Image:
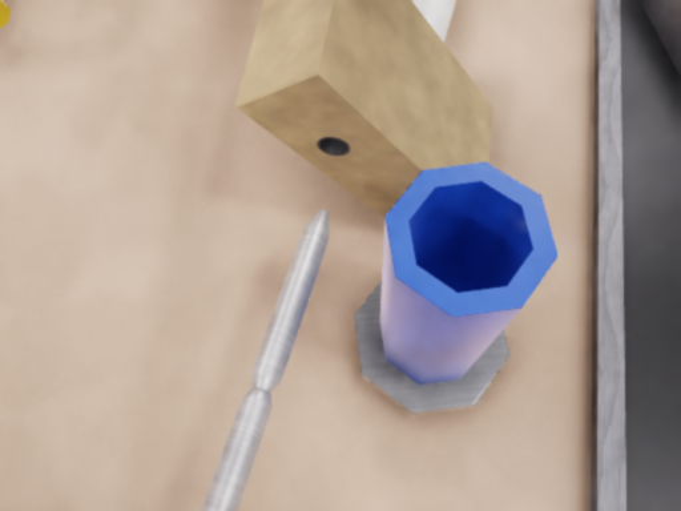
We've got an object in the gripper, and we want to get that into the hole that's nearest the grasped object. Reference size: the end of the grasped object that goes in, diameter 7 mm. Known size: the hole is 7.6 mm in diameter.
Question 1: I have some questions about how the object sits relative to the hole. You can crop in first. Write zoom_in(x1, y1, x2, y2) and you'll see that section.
zoom_in(170, 120, 410, 360)
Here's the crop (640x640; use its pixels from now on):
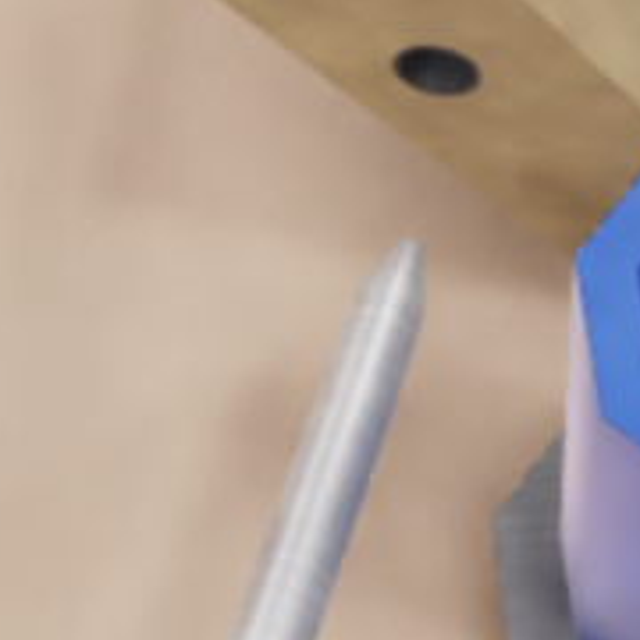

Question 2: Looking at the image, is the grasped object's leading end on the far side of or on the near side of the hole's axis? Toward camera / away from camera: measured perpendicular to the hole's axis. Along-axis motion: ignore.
Far side

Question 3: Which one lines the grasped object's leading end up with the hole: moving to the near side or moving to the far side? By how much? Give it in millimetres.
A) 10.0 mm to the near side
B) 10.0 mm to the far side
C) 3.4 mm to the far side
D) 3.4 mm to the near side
D

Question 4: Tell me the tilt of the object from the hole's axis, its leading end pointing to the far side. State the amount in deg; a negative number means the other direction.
+5

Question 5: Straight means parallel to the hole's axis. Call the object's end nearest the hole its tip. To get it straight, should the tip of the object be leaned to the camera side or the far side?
Lean it 5° to the camera side.

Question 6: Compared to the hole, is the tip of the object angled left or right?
Right.

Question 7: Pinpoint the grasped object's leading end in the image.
[410, 245]

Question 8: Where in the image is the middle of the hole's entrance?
[436, 71]

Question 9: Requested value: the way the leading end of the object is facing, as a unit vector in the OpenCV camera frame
[0.27, -0.86, 0.44]

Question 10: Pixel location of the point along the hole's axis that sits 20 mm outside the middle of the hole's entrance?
[401, 251]

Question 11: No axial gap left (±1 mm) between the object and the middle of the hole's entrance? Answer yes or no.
No

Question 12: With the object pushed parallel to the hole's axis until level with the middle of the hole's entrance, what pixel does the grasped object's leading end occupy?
[440, 90]

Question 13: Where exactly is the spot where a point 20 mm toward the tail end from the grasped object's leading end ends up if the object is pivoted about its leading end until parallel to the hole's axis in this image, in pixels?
[373, 438]

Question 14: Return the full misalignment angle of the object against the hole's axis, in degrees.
9
